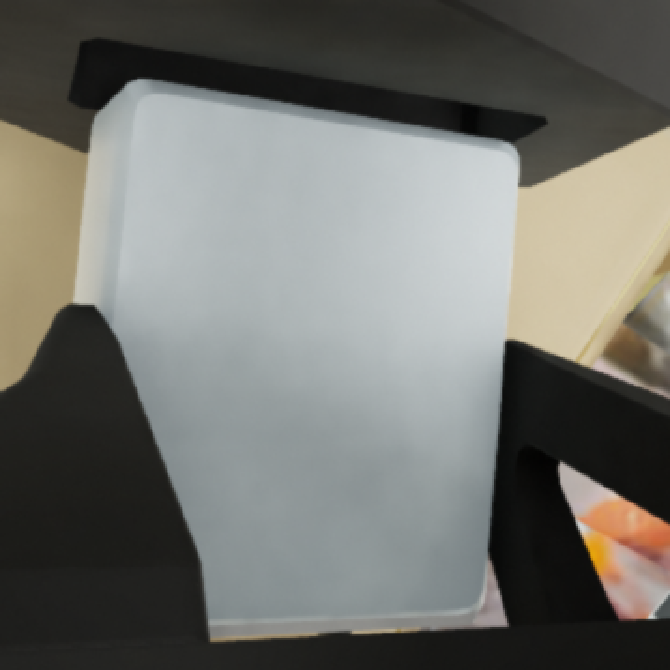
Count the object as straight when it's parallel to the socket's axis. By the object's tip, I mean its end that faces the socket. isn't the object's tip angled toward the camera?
yes
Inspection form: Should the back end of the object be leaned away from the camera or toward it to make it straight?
The back end should be leaned 4° toward the camera.
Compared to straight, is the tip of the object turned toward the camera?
Yes
